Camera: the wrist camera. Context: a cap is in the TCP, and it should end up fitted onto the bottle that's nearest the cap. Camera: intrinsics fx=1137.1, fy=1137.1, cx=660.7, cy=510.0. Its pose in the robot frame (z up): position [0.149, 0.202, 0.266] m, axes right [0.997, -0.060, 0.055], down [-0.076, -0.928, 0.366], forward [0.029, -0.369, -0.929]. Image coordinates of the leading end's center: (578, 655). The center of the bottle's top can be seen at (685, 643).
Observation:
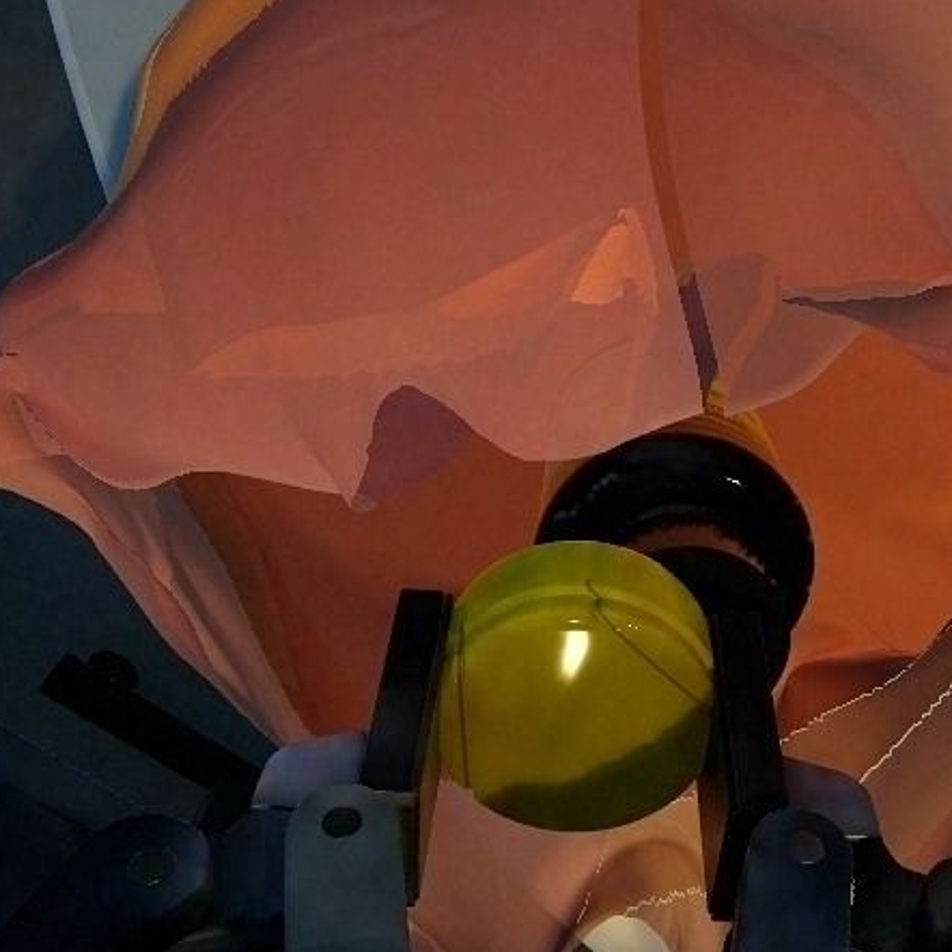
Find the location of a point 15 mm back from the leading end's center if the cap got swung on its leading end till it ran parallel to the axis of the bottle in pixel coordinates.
(577, 709)
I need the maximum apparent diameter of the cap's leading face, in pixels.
268 px
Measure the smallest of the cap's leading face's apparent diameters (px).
217 px
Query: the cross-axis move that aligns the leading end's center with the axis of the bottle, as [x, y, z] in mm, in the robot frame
[16.3, -1.8, 0.0]
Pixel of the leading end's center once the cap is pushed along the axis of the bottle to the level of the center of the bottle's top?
(579, 641)
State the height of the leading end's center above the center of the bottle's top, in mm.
4.7 mm
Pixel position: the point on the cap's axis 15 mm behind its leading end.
(575, 720)
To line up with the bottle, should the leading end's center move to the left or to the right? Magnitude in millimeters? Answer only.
Right, 16.3 mm
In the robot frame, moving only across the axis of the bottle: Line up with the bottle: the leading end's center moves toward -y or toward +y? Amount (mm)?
-y, 1.8 mm
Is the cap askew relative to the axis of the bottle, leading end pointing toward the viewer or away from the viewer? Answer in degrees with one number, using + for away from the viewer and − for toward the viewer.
-7
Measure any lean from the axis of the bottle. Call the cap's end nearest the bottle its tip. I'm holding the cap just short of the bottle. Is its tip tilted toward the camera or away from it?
Toward the camera.
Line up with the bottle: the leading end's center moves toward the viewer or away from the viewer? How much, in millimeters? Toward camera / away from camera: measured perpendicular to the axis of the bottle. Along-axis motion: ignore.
Away, 1.6 mm
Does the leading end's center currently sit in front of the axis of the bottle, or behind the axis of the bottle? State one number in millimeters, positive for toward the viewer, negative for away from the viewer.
+1.6
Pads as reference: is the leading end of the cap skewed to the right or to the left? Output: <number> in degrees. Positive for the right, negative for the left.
+1
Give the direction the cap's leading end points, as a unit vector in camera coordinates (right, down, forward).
[-0.04, -0.48, 0.88]
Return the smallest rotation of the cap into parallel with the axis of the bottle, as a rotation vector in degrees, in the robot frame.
[-7, 1, 0]
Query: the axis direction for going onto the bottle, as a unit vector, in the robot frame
[0.00, 0.00, -1.00]
